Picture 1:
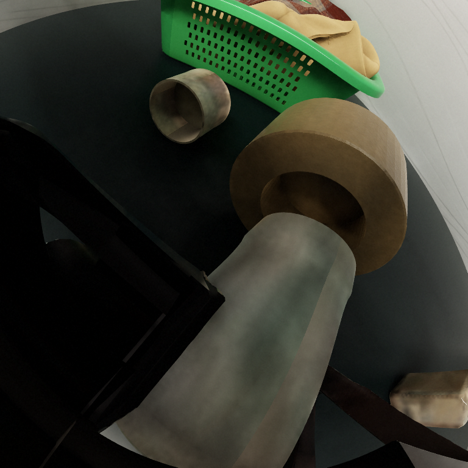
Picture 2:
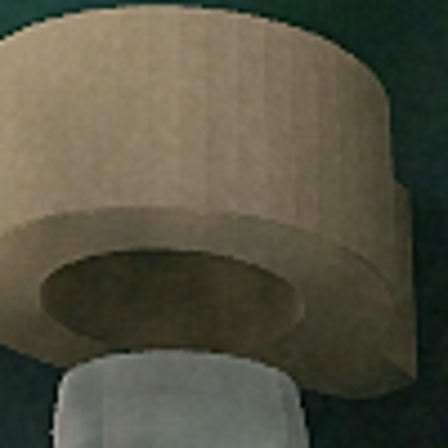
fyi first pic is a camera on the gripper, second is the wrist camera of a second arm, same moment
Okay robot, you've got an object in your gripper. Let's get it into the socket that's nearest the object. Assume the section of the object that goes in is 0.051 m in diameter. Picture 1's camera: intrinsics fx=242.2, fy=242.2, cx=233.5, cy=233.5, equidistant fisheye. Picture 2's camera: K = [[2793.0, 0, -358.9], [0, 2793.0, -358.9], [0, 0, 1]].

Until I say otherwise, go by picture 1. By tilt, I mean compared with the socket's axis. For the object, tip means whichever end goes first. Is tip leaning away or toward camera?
toward

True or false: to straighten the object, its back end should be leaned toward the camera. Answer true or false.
true

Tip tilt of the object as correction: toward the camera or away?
As correction, the tip should be tilted 4° away from the camera.

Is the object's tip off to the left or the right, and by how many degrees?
The right, 3°

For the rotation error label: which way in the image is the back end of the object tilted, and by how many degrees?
Left, 3°

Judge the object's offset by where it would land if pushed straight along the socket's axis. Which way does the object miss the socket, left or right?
right

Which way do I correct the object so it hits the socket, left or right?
left
